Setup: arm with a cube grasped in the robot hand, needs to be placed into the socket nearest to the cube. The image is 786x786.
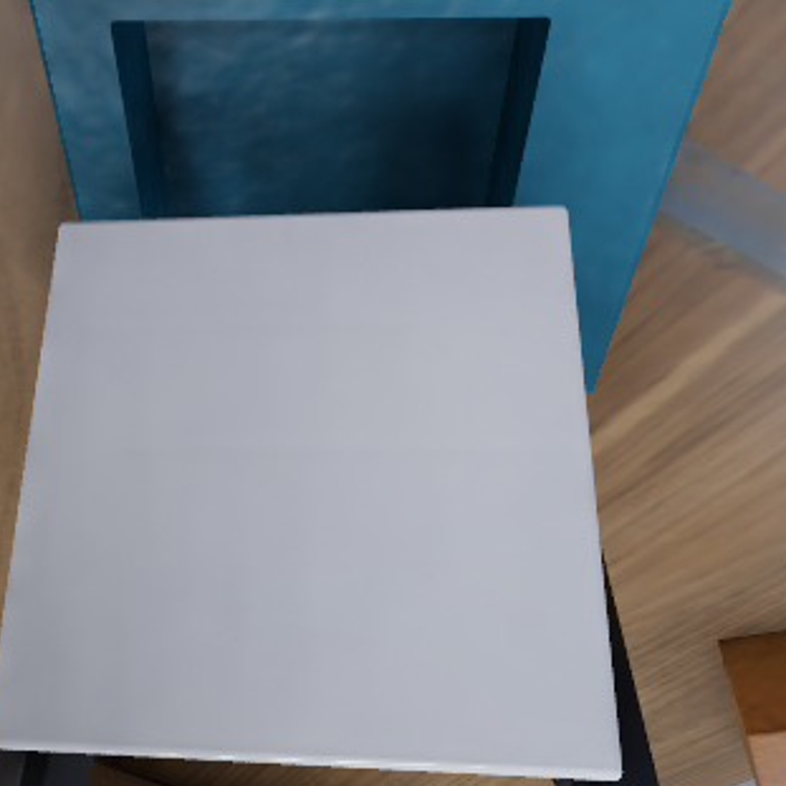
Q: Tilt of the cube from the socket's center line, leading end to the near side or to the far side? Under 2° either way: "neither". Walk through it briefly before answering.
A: If it were straight, the cube would be seen about 42° from end-on
It's seen about 64° from end-on
Its back end leans 64 - 42 = 22° to the far side, so its leading end points to the near side
Answer: Near side
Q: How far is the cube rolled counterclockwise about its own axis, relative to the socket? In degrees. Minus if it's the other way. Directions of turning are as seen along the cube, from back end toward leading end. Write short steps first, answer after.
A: Across its leading end, its midline runs from [124, 327] to [525, 320]
Matched to the socket, that would run from [121, 321] to [522, 326]
So it's rolled about 4° counterclockwise
Answer: 4
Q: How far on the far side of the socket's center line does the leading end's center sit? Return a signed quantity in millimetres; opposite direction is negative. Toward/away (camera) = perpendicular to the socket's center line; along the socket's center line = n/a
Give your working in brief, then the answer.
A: Leading end at [318, 323], socket at [322, 206]
Gap along the axis ≈ 33.3 mm
Pushed straight in, it lands at [323, 205]
Its miss has a component of 0.3 px to the near side
Scale that way ≈ 4.49 px/mm
Offset = 0.3 / 4.49 = 0.1 mm
Answer: -0.1
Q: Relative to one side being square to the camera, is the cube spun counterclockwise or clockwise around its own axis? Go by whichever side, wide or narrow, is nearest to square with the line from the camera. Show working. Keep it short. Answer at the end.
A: Across its leading end, its midline runs from [124, 327] to [525, 320]
Square to the camera, that would run from [121, 321] to [522, 326]
So it's rolled about 4° counterclockwise
Answer: Counterclockwise
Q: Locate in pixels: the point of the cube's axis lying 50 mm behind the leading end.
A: [312, 640]
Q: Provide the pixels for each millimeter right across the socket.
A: 5.3
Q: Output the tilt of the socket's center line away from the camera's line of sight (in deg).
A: 34°
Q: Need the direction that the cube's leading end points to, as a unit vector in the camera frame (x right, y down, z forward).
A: [0.04, -0.94, 0.35]
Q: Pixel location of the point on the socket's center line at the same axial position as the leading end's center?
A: [318, 324]
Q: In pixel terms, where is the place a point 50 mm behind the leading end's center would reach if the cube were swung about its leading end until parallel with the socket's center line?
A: [307, 595]
